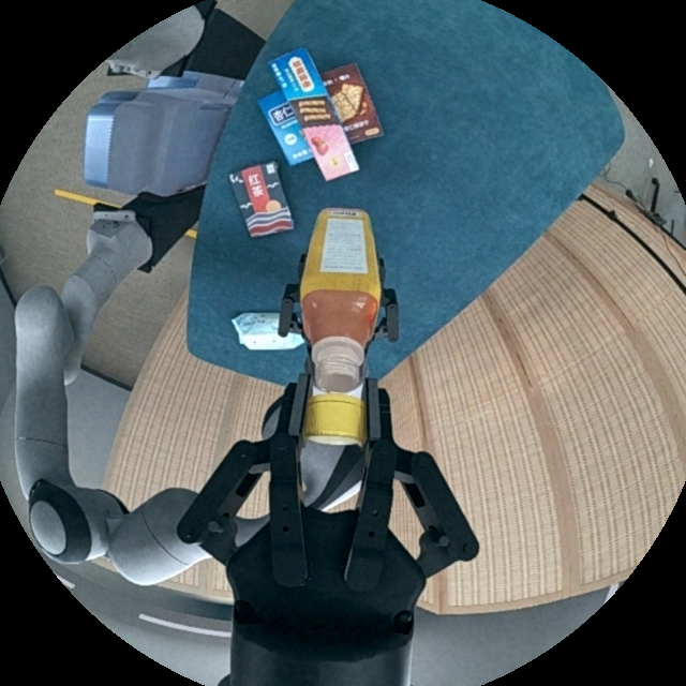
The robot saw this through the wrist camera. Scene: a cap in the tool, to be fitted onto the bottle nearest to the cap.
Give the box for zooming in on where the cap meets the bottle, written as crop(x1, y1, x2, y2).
crop(290, 340, 400, 450)
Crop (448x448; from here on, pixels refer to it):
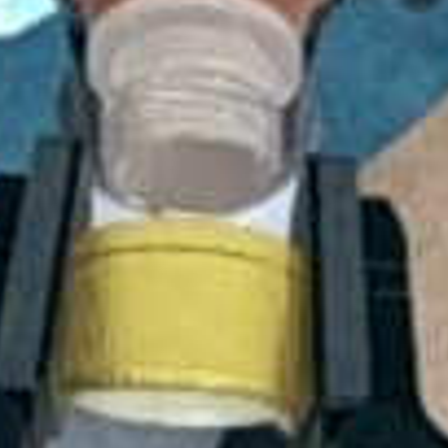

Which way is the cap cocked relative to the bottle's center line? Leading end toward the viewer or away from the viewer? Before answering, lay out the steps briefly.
If it were straight, the cap would be seen about 64° from end-on
It's seen about 72° from end-on
Its tail end leans 72 - 64 = 8° away from the viewer, so its leading end points toward the viewer
=> Toward

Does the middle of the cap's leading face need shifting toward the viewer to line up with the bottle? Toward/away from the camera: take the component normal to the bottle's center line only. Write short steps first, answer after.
Leading end at (188, 255), bottle at (190, 178)
Gap along the axis ≈ 13.7 mm
Pushed straight on, it lands at (191, 169)
Its miss has a component of 8.9 px toward the viewer
Scale that way ≈ 3.52 px/mm
Offset = 8.9 / 3.52 = 2.5 mm
=> No

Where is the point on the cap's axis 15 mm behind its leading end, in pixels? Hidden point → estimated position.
(181, 362)

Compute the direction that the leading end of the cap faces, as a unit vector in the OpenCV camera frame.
[0.05, -0.85, 0.53]

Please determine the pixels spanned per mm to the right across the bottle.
7.0

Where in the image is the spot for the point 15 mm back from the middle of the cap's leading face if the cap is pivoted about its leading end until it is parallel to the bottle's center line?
(185, 357)
